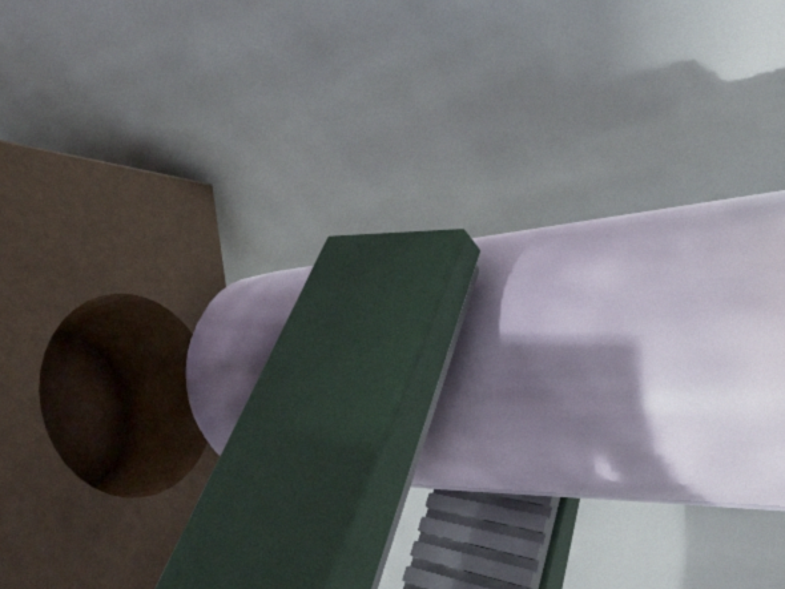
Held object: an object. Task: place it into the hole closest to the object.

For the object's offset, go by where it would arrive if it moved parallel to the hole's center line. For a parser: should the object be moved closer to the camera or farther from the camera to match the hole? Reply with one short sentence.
It should be moved closer to the camera.
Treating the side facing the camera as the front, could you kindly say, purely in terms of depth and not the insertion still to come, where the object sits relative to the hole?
Behind it
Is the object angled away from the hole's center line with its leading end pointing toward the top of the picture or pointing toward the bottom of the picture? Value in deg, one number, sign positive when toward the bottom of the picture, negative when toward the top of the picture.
-8
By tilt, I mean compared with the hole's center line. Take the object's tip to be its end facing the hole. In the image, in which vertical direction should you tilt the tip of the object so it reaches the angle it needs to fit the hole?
Down
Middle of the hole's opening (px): (135, 392)
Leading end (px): (251, 374)
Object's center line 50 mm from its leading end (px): (491, 363)
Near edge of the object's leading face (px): (182, 391)
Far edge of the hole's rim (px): (210, 374)
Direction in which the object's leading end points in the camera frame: [-0.81, 0.08, 0.58]
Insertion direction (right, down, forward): [-0.79, 0.22, 0.58]
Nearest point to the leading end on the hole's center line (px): (200, 376)
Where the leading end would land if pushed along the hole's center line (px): (187, 389)
